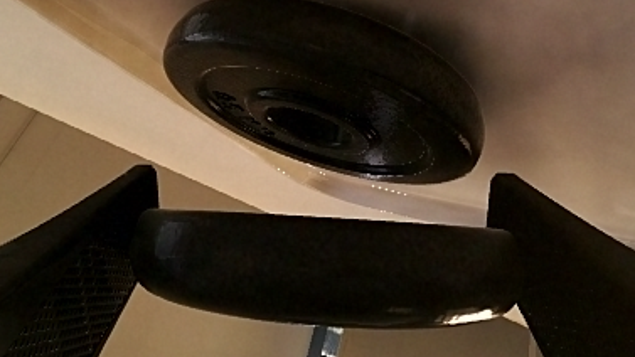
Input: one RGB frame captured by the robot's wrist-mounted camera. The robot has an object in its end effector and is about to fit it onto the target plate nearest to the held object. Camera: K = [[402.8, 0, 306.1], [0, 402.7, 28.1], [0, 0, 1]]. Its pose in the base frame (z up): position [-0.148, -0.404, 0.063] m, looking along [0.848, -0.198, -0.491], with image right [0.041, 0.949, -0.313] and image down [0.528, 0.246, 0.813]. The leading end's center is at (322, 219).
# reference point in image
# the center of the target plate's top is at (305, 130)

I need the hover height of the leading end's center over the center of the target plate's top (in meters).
0.021
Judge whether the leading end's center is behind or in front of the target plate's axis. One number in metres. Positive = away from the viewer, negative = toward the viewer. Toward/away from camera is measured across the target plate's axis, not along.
0.003
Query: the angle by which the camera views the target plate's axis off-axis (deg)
74
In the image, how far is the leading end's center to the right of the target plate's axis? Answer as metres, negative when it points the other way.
0.012
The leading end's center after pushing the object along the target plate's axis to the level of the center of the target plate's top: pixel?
(343, 146)
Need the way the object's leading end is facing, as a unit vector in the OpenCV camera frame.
[0.05, -0.90, 0.43]
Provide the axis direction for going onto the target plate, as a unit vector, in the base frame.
[0.00, 0.00, -1.00]
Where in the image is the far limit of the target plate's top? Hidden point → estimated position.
(300, 163)
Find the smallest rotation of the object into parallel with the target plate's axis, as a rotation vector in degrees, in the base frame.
[15, -6, 0]
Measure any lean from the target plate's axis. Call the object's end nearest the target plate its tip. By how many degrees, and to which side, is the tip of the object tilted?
15° to the left
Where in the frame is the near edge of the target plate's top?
(315, 65)
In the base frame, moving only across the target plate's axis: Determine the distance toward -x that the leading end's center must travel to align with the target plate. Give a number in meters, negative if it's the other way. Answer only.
0.004
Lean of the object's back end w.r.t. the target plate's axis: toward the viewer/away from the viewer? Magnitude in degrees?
5 degrees away
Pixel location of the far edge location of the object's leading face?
(313, 219)
